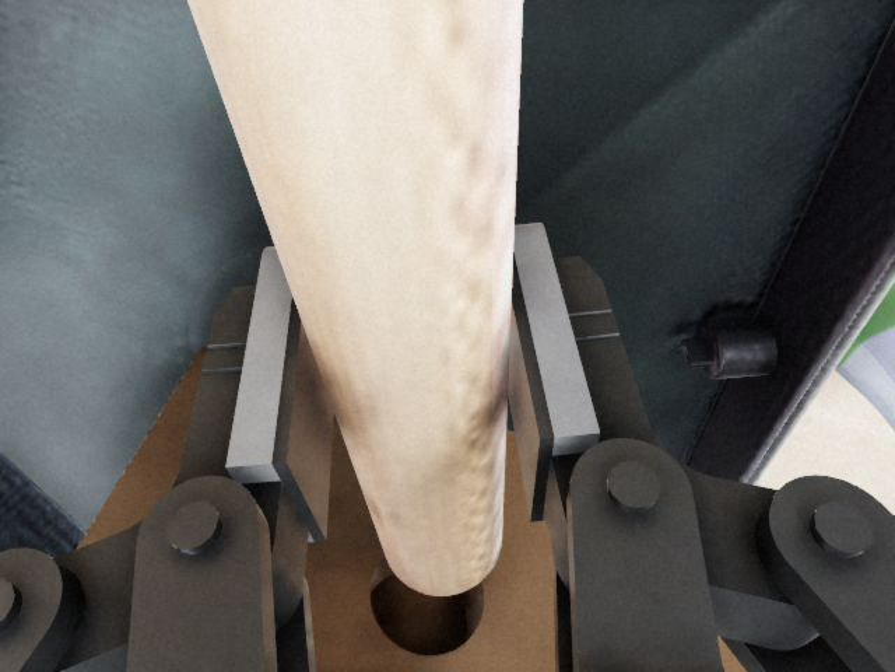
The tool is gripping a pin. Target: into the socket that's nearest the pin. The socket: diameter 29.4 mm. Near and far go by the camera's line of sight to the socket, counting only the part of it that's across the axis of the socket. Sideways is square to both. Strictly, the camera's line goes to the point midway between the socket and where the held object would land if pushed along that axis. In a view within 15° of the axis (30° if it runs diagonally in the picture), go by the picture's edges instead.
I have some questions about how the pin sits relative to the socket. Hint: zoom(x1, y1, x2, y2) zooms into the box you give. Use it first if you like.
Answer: zoom(280, 202, 750, 672)
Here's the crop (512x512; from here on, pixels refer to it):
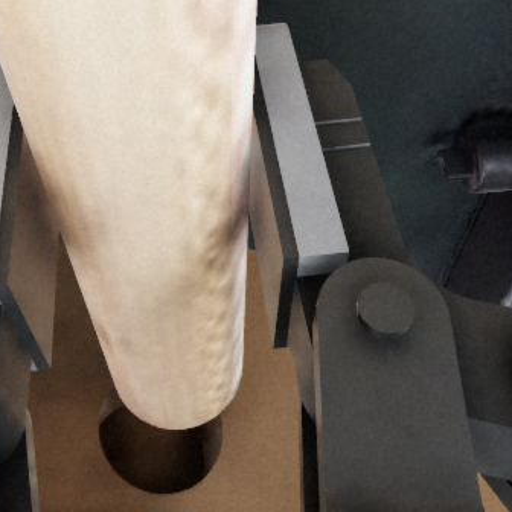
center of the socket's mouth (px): (161, 426)
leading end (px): (177, 364)
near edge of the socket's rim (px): (135, 487)
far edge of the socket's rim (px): (184, 372)
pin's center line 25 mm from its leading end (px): (170, 314)
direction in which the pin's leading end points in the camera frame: [0.05, 0.62, 0.78]
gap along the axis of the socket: 24 mm
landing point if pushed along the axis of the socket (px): (159, 408)

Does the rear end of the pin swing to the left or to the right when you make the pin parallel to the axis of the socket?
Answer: right

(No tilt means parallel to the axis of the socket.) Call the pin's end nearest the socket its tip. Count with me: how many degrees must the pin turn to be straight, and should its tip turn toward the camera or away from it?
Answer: 8 degrees, toward the camera.

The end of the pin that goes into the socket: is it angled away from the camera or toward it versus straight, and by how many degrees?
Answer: Away from the camera, 8°

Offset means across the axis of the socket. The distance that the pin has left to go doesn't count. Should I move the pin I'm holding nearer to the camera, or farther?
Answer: I should move it nearer.

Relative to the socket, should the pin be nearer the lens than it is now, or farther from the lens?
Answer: Nearer

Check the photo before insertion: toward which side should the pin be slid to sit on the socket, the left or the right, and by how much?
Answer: The right, 2 mm

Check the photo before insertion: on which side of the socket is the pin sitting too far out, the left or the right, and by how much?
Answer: The left, 2 mm
